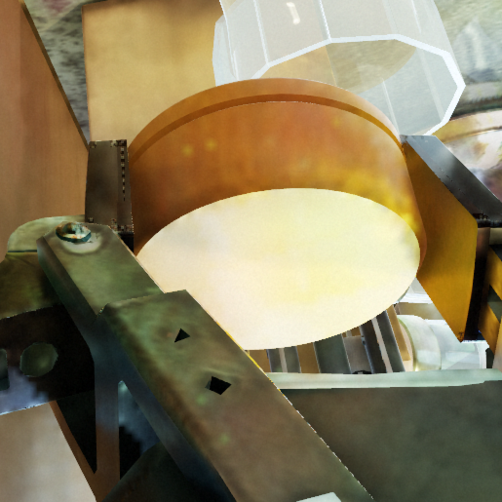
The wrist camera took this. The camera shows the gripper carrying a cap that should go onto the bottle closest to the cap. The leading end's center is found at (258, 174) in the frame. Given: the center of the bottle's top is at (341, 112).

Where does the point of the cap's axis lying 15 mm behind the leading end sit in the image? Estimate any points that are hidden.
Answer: (268, 237)
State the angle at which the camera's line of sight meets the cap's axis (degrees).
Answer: 50 degrees
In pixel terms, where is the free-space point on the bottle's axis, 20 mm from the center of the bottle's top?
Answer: (364, 199)
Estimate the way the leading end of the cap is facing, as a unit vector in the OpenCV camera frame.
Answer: [-0.02, -0.70, 0.72]
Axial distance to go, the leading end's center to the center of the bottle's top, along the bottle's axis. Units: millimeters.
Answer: 12 mm
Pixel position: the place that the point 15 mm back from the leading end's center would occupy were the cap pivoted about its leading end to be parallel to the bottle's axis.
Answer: (271, 244)
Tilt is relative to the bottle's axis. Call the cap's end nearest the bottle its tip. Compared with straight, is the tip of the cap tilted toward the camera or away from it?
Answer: The tip is tilted 10° away from the camera.
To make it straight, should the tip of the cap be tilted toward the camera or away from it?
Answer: The tip should be tilted 10° toward the camera.
